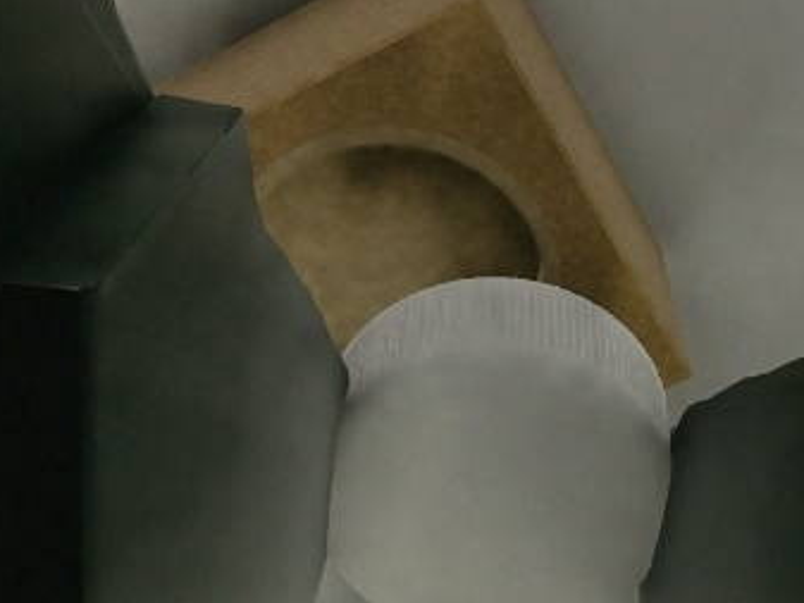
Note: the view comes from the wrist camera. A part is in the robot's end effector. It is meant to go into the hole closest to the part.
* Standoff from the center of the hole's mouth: 20 mm
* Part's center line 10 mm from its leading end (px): (494, 502)
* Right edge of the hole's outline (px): (542, 294)
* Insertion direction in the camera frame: [-0.02, -0.50, 0.87]
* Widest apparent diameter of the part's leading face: 343 px
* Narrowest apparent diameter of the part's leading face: 280 px
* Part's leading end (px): (495, 425)
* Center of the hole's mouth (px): (390, 285)
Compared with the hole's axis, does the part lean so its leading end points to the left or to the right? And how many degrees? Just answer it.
Right, 1°
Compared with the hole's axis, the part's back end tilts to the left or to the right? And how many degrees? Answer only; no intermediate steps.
Left, 1°
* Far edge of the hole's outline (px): (385, 410)
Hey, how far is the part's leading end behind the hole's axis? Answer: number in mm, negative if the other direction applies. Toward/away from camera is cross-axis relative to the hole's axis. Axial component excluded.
1
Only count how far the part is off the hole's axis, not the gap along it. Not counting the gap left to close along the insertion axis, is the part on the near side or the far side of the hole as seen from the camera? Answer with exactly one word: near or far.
far
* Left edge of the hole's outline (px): (236, 275)
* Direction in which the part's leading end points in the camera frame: [0.00, -0.50, 0.87]
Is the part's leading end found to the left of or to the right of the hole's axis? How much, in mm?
Right, 10 mm
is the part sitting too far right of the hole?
yes
